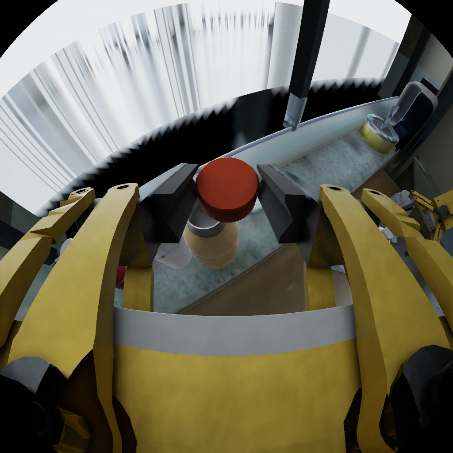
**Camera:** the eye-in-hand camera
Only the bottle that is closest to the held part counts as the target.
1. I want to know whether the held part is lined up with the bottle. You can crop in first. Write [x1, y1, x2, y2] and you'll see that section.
[180, 130, 340, 290]
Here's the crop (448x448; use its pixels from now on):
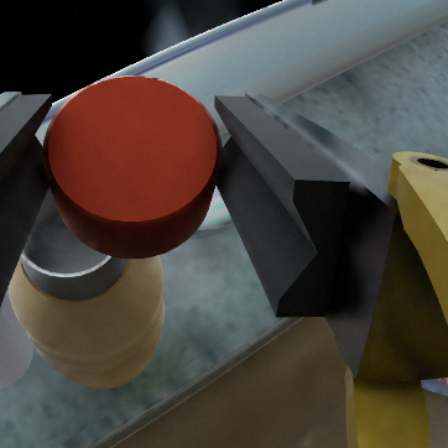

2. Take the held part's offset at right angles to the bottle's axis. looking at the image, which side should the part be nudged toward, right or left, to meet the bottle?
left

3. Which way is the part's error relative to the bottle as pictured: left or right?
Right

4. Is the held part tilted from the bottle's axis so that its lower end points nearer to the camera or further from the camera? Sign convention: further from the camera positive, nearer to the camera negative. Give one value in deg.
+5

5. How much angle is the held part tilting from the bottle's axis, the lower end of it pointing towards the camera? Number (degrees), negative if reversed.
-5

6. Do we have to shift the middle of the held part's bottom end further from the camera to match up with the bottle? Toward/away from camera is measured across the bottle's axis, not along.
yes

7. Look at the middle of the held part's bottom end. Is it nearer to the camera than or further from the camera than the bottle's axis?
nearer

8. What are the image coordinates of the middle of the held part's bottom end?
(133, 183)

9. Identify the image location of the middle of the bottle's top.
(68, 224)

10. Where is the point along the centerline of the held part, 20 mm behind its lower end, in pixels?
(132, 143)

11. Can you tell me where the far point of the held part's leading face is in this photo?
(120, 118)

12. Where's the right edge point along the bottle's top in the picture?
(127, 214)

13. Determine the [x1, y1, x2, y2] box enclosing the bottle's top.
[10, 174, 128, 279]

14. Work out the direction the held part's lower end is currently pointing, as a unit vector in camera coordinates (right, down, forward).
[0.02, 0.29, 0.96]

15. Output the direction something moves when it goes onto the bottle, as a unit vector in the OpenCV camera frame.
[0.03, 0.38, 0.92]

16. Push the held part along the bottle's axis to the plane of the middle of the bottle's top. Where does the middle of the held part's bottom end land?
(135, 232)
